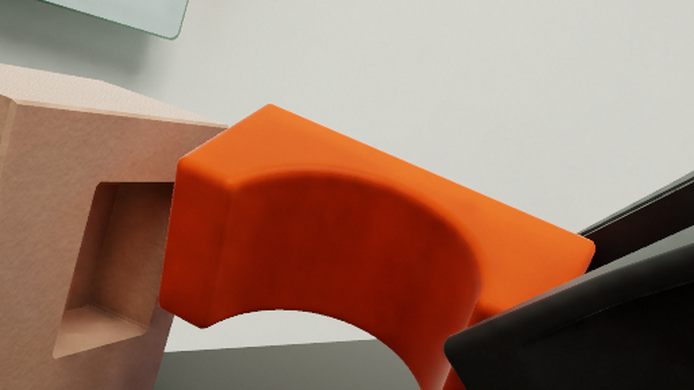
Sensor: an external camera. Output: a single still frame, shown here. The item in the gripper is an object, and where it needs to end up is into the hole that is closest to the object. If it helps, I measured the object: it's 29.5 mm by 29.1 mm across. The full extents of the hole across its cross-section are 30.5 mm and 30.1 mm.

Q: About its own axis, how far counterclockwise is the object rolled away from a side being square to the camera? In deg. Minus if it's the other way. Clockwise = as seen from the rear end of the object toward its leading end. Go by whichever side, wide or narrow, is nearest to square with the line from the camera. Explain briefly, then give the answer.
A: Across its leading end, its midline runs from (200,270) to (224,126)
Square to the camera, that would run from (175,279) to (248,123)
So it's rolled about 35° counterclockwise
So: +35

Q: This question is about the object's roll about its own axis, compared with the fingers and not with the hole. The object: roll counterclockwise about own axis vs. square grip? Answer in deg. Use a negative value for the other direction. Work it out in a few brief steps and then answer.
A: Across its leading end, its midline runs from (200,270) to (224,126)
Square in the fingers, that would run from (195,273) to (229,123)
So it's rolled about 6° counterclockwise
So: +6

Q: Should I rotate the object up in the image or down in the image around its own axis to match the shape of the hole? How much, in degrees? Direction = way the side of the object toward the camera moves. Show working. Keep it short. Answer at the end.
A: Across its leading end, its midline runs from (200,270) to (224,126)
Matched to the hole, that would run from (183,279) to (241,121)
So it's rolled about 23° down in the image
So: 23° up

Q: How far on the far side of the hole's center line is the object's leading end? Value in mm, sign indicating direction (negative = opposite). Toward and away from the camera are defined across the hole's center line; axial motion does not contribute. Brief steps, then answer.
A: Leading end at (211,202), hole at (124,265)
Gap along the axis ≈ 10.3 mm
Pushed straight in, it lands at (161,182)
Its miss has a component of 3.7 px farther from the camera
Scale that way ≈ 2.77 px/mm
Offset = 3.7 / 2.77 = 1.3 mm
So: +1.3

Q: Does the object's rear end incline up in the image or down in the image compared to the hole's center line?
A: down

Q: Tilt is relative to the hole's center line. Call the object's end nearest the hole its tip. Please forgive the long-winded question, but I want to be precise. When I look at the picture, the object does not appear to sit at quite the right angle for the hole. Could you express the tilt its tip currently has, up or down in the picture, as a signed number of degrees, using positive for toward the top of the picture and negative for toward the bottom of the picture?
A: +4°

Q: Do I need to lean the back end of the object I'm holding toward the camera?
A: Yes.

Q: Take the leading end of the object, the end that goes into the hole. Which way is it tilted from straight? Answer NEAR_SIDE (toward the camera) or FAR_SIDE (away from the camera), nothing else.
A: NEAR_SIDE
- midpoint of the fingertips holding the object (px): (504,334)
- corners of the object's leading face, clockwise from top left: (173,157), (268,98), (241,237), (153,308)
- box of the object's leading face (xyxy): [153, 98, 268, 308]
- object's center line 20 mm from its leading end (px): (312,250)
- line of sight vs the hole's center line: 61°
